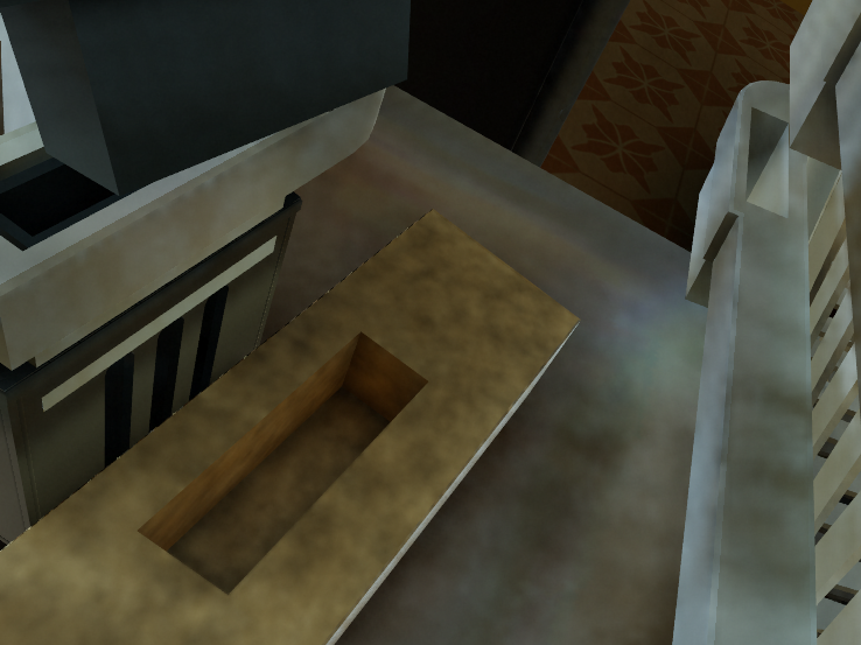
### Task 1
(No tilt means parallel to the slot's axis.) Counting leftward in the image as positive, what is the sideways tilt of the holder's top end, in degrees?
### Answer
12°
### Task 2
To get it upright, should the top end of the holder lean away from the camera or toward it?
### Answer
toward
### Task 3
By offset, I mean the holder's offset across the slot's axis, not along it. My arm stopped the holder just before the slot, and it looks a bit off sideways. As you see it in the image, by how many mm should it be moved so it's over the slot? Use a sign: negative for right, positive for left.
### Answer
-15 mm
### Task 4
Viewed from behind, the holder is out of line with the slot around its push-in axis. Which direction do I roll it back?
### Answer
Counterclockwise
